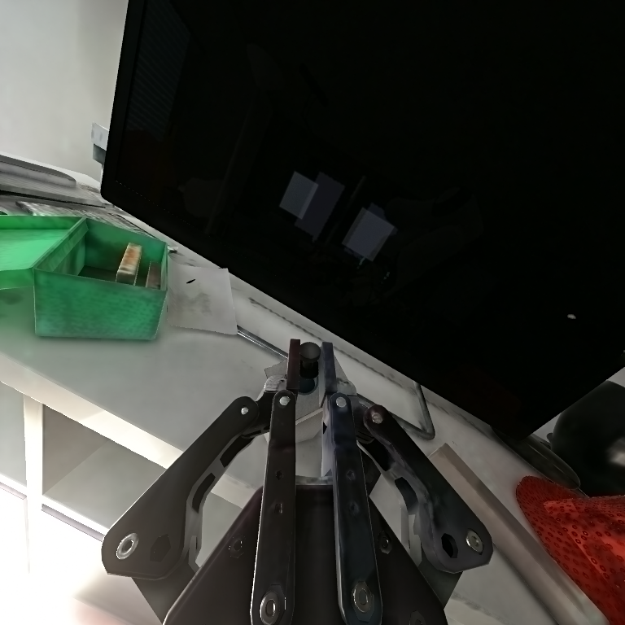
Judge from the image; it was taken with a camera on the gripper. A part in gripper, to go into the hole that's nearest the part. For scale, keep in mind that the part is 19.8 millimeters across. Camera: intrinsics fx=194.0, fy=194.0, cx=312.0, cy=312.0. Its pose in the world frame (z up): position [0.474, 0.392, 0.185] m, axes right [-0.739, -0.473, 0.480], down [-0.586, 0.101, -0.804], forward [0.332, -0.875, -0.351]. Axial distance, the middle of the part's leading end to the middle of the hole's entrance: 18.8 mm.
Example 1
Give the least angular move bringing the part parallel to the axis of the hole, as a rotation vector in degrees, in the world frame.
[-13, -9, 7]
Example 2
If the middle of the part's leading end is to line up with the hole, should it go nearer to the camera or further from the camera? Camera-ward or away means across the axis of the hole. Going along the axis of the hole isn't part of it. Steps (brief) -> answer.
Leading end at (307, 368), hole at (304, 380)
Gap along the axis ≈ 18.8 mm
Pushed straight in, it lands at (305, 376)
Its miss has a component of 3.9 px further from the camera
Scale that way ≈ 1.2 px/mm
Offset = 3.9 / 1.2 = 3.2 mm
=> Nearer
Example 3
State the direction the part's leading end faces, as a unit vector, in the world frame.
[-0.19, -0.40, -0.90]
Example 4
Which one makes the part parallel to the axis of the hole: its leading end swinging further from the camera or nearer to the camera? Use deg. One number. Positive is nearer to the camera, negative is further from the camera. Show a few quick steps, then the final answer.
If it were straight, the part would be seen about 19° from end-on
It's seen about 37° from end-on
Its tail end leans 37 - 19 = 18° further from the camera, so its leading end points nearer to the camera
=> -18
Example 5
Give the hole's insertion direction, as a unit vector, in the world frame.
[0.00, -0.61, -0.79]
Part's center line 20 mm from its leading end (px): (309, 351)
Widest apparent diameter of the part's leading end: 26 px
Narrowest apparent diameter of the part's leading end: 22 px
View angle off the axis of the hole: 16°
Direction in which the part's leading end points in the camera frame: [-0.10, 0.79, 0.60]
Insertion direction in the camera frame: [-0.09, 0.57, 0.81]
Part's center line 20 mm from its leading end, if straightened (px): (309, 359)
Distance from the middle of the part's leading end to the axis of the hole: 3.3 mm
